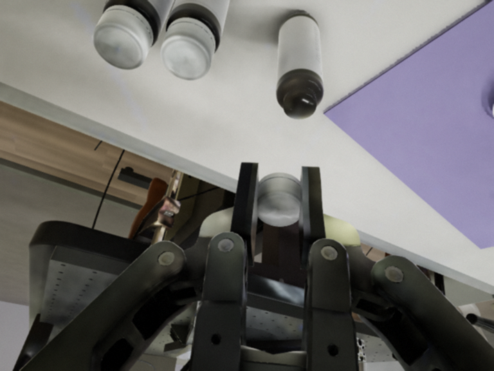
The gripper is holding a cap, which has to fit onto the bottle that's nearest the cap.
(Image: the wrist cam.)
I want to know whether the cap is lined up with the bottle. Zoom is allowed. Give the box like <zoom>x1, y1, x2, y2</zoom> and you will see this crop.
<zoom>200, 20, 420, 240</zoom>
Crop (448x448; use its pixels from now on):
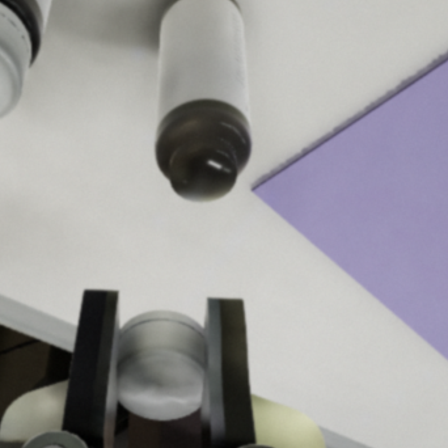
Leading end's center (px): (162, 346)
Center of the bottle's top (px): (203, 178)
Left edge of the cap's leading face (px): (115, 345)
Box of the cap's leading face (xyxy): [115, 309, 210, 380]
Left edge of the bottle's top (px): (169, 178)
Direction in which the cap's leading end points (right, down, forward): [0.11, -0.64, 0.76]
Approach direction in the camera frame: [0.08, -0.82, 0.56]
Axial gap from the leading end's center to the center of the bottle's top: 39.5 mm
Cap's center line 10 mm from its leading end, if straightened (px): (161, 384)
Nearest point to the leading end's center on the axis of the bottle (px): (204, 308)
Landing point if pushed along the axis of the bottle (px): (166, 220)
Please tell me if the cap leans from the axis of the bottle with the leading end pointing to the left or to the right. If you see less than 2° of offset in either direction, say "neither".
neither
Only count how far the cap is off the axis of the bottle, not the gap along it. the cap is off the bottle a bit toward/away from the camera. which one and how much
away, 14.3 mm
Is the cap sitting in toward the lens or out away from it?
out
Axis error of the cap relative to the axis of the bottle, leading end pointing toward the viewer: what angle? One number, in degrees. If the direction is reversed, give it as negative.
-16
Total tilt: 16°
